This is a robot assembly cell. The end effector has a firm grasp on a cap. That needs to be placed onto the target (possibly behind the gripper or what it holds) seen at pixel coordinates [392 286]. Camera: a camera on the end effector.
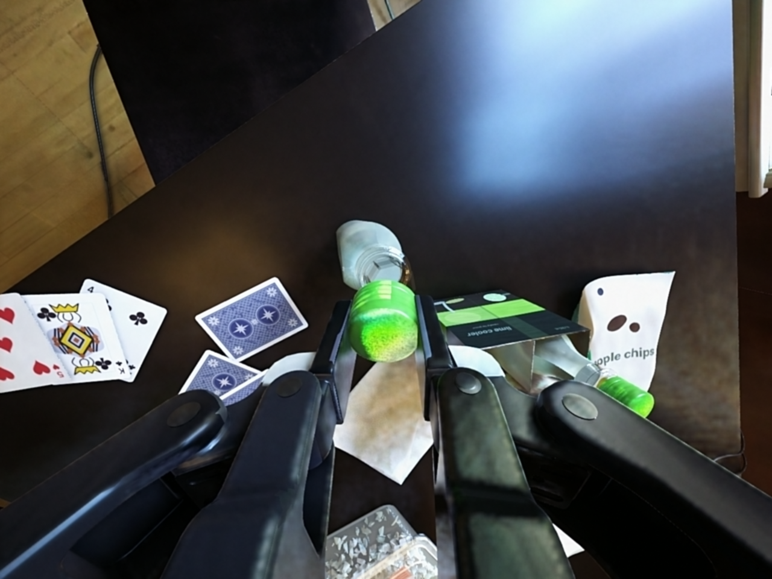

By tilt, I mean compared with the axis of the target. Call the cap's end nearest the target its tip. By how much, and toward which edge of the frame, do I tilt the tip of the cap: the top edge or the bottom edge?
16° toward the bottom edge
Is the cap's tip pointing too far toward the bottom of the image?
No
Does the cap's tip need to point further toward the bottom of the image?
Yes
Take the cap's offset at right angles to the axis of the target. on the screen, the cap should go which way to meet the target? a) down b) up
b
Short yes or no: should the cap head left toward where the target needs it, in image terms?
No
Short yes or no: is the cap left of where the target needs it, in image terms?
Yes
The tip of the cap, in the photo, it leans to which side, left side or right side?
right
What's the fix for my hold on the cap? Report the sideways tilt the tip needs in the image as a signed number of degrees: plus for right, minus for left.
-14°
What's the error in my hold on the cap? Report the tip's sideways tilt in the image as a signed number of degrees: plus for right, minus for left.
14°
